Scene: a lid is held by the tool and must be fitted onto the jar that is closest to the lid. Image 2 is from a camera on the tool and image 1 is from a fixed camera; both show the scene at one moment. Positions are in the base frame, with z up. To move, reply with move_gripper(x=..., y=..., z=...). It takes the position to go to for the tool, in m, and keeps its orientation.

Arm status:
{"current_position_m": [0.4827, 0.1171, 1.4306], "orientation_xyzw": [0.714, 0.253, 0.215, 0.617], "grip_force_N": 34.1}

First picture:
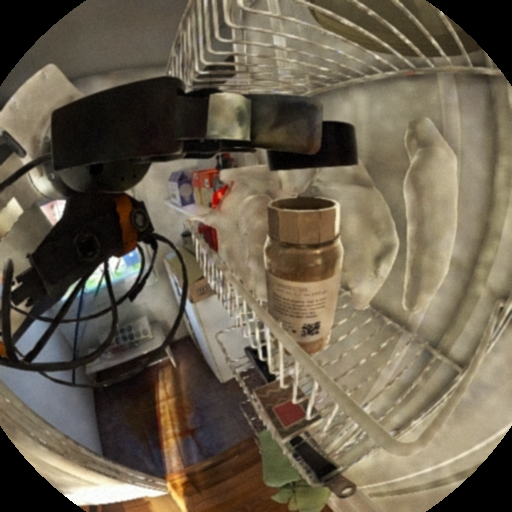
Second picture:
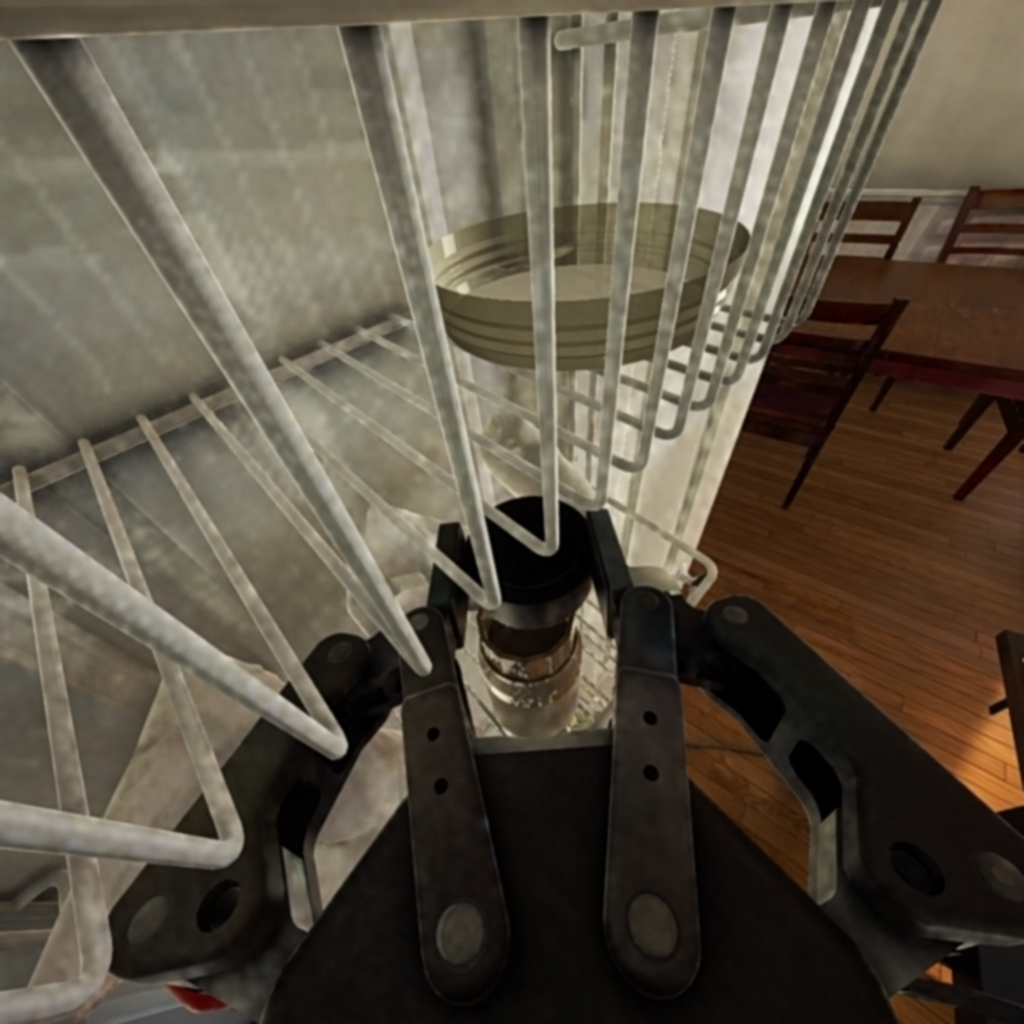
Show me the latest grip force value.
34.1 N

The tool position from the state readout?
[0.4827, 0.1171, 1.4306]

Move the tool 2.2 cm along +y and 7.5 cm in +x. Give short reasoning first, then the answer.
Now at [0.4827, 0.1171, 1.4306]
Move by [0.0750, 0.0220, 0.0000]
x: 0.4827 + 0.0750 = 0.5577
y: 0.1171 + 0.0220 = 0.1391
z: 1.4306 + 0.0000 = 1.4306
Final answer: move_gripper(x=0.5577, y=0.1391, z=1.4306)
